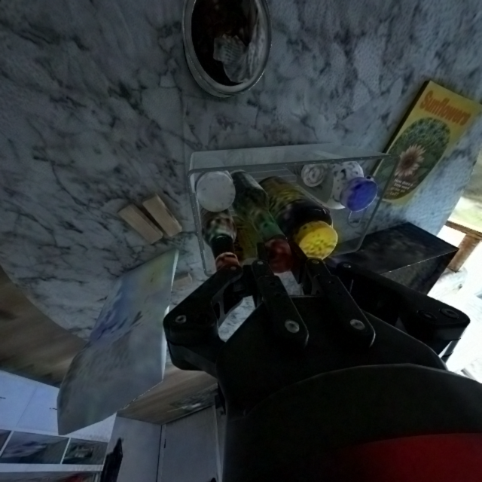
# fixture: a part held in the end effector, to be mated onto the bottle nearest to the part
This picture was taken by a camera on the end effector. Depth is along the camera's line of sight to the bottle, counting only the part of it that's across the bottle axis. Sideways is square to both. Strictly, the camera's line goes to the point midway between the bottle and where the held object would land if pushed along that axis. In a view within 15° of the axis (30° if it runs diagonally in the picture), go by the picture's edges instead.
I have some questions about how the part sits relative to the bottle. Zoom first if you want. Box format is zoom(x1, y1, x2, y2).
zoom(230, 200, 330, 300)
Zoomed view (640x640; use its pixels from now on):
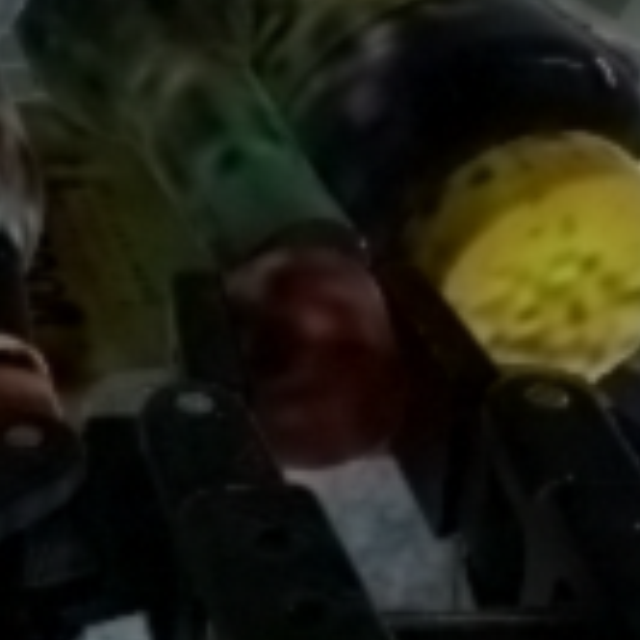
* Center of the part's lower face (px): (293,316)
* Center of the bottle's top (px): (302,279)
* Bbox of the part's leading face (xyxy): [206, 246, 380, 379]
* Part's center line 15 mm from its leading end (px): (311,391)
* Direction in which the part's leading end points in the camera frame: [-0.01, -0.62, 0.78]
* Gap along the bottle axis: 0.009 m
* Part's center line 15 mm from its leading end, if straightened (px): (335,385)
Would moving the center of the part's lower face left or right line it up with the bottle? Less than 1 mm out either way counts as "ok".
Right
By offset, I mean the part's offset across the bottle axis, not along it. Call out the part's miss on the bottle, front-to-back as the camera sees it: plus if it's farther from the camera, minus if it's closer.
-3 mm
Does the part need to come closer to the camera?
No.
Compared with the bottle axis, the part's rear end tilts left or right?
Left
